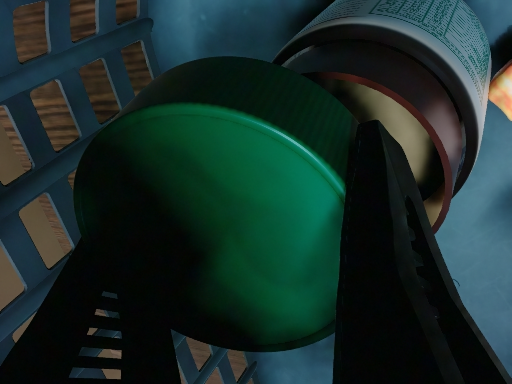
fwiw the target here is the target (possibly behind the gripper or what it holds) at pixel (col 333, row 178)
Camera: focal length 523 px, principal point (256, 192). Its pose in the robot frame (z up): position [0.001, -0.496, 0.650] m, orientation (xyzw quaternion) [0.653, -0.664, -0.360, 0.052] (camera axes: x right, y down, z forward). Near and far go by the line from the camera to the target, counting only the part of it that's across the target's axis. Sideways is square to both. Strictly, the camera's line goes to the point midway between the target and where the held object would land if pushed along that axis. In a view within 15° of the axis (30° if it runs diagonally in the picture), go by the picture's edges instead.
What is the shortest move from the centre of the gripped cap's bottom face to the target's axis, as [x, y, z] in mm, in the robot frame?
[-5.2, -17.5, 0.0]
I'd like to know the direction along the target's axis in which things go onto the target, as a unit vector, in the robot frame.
[0.00, 0.00, -1.00]
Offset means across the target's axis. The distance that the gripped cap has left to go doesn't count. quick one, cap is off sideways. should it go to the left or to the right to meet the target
to the right
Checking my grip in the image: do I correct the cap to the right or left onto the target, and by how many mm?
Right, 18 mm
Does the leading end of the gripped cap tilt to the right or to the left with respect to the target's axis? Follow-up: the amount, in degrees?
7° left
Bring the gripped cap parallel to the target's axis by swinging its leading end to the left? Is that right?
no
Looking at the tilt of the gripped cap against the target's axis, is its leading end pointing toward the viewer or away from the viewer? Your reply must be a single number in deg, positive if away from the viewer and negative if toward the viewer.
+4
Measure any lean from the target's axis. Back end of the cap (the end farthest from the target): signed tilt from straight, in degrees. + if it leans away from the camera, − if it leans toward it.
-4°
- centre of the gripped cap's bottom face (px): (244, 188)
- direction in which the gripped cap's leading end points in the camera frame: [0.27, -0.56, 0.79]
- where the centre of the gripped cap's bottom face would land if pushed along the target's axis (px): (270, 155)
